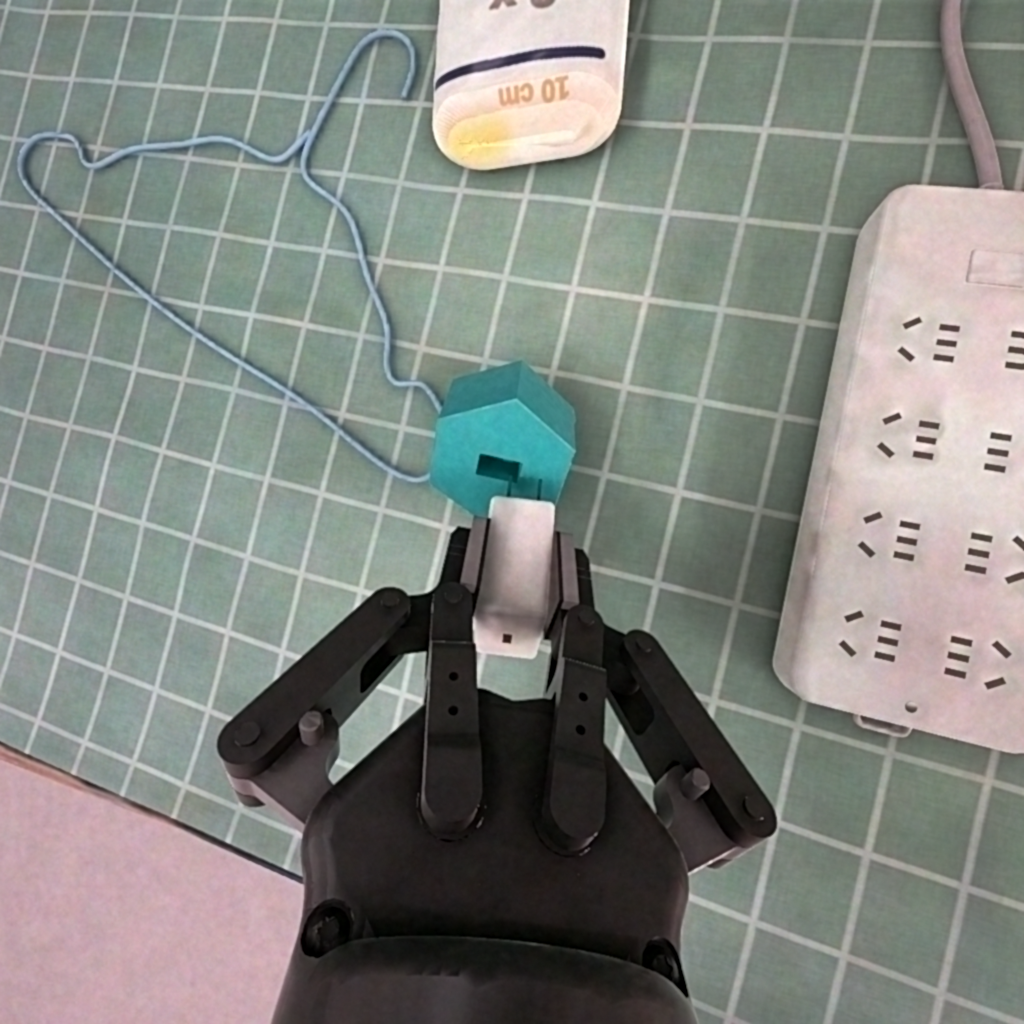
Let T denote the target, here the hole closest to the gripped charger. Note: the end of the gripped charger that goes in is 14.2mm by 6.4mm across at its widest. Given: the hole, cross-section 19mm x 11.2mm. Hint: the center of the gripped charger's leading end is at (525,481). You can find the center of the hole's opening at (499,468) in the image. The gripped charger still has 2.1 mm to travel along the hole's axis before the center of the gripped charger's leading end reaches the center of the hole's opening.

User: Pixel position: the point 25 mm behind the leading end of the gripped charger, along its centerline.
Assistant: (519,529)
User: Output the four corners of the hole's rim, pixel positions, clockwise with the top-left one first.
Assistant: (479,453), (523,463), (517,483), (475,474)
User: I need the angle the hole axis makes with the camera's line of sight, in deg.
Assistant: 34.9
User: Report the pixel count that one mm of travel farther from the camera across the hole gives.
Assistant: 1.9
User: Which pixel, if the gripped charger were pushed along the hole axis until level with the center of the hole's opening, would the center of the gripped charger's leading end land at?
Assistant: (525,478)
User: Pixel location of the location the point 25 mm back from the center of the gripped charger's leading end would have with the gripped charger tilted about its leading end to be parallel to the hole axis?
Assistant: (522,518)
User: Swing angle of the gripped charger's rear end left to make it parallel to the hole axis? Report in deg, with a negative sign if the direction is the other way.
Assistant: -0.5
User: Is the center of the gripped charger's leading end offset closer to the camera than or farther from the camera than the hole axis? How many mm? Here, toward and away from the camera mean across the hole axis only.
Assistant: 3.4 mm farther
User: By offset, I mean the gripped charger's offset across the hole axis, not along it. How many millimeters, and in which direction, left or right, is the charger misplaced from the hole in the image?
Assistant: 11.9 mm, right
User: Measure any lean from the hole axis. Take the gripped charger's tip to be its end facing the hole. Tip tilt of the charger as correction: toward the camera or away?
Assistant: As correction, the tip should be tilted 14.4° away from the camera.
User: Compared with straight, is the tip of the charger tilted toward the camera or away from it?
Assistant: The tip is tilted 14.4° toward the camera.
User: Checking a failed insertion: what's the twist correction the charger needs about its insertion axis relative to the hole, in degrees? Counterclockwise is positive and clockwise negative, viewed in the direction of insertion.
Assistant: -8.2°
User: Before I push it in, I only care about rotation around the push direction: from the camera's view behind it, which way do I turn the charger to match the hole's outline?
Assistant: Clockwise
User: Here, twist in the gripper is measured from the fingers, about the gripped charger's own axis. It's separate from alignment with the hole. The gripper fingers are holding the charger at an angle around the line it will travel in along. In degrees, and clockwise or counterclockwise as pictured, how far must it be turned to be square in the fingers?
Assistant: 7.0 degrees, clockwise
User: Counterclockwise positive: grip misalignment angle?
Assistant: +7.0°
